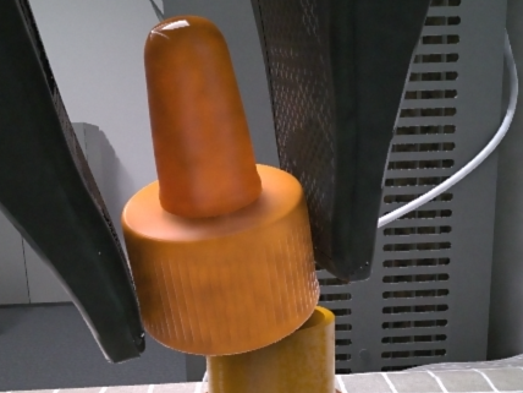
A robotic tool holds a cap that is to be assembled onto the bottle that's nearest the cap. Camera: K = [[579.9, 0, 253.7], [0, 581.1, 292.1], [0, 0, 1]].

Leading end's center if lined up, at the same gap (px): (268, 287)
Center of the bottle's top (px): (269, 316)
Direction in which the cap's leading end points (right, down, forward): [0.12, 0.82, 0.56]
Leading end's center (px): (229, 298)
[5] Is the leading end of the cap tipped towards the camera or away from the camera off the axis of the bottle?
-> Away
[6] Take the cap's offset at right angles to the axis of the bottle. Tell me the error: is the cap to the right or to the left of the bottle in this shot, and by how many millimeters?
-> To the left, 7.2 millimeters
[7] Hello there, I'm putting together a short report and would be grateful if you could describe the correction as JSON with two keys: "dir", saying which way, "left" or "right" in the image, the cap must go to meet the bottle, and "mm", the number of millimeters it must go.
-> {"dir": "right", "mm": 7.2}
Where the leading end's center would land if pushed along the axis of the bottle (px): (231, 330)
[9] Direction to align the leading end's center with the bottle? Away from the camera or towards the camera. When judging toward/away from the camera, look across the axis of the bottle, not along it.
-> Away
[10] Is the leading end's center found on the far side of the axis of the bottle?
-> No
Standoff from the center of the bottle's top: 5.8 mm
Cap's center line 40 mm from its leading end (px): (189, 64)
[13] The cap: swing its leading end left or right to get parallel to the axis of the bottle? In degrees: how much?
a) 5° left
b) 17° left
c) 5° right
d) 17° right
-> a
